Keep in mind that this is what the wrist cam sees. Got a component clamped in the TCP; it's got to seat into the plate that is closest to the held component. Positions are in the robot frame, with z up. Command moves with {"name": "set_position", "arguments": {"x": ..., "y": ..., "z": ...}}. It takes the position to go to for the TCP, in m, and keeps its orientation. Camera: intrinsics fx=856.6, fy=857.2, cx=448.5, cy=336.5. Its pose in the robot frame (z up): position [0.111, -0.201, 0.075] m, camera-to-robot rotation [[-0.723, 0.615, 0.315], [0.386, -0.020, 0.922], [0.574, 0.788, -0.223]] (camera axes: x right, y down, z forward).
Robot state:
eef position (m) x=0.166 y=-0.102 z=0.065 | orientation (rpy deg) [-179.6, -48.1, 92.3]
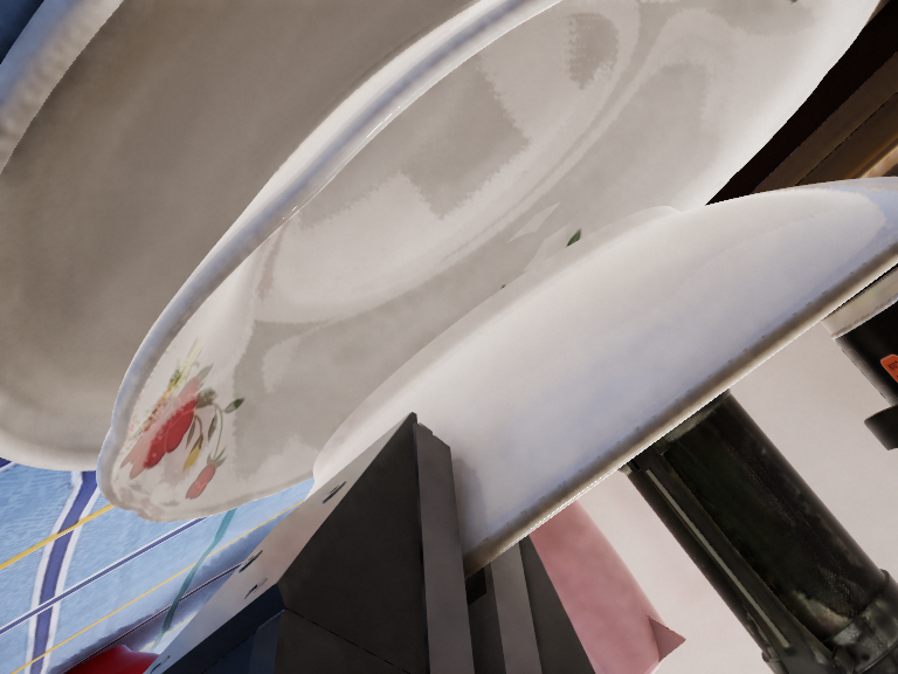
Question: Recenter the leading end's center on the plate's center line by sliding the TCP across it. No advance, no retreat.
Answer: {"name": "set_position", "arguments": {"x": 0.149, "y": -0.108, "z": 0.065}}
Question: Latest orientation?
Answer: [-179.6, -48.1, 92.3]
